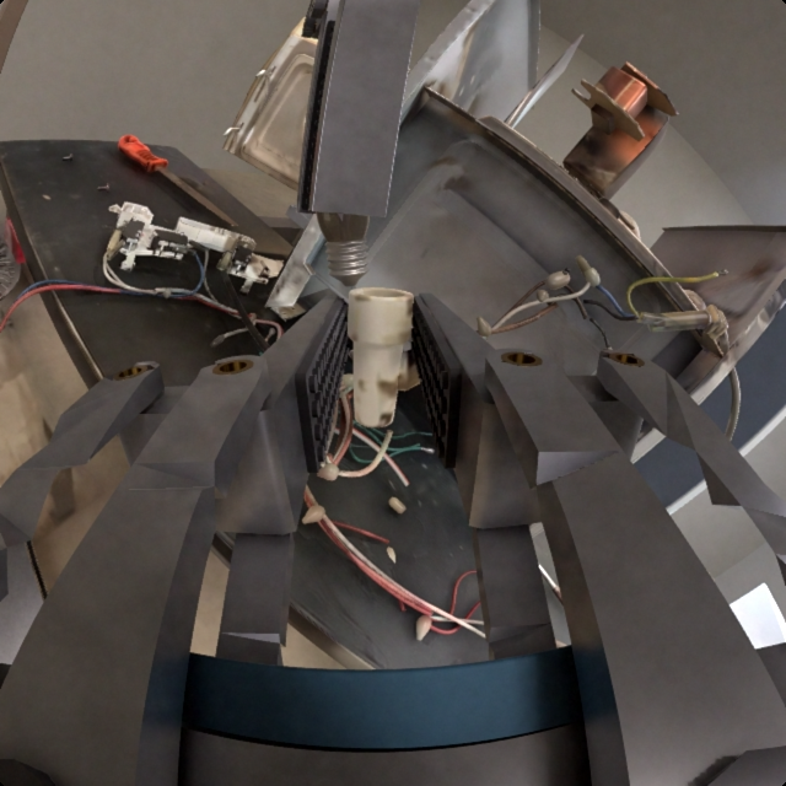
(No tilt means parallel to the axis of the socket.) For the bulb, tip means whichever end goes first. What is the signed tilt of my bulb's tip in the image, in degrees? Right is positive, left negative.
8°

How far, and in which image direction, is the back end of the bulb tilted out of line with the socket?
8° to the left

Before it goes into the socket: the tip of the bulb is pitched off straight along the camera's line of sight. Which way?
Away from the lens

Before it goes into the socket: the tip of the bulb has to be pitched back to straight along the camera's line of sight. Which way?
Toward the lens

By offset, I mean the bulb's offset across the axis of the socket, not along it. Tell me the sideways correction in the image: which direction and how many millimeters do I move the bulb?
Right, 10 mm

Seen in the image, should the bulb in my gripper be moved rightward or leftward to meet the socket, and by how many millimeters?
Rightward, 10 mm

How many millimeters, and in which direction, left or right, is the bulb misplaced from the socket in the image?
10 mm, left
